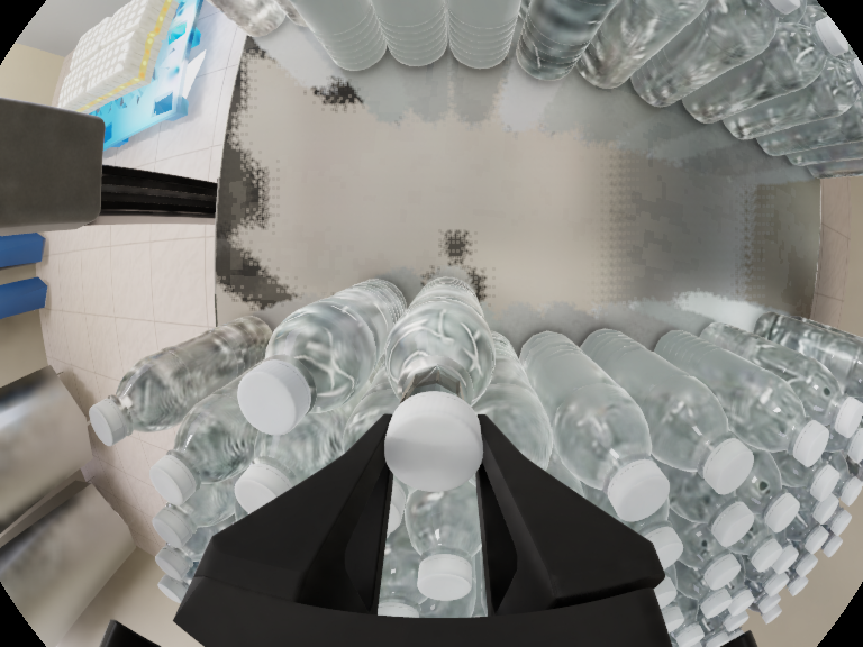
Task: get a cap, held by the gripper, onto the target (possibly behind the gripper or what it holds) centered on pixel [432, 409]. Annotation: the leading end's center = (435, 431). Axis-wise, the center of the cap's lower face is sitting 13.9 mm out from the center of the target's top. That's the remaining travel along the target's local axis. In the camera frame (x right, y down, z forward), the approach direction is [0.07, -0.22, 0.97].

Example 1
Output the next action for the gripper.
Move the cap 2 mm left. Then slide it straight on.
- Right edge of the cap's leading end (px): (479, 435)
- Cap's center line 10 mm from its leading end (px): (433, 448)
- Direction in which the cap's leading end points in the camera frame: [0.05, -0.23, 0.97]
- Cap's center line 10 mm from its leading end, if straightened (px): (432, 448)
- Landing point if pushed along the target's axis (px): (437, 411)
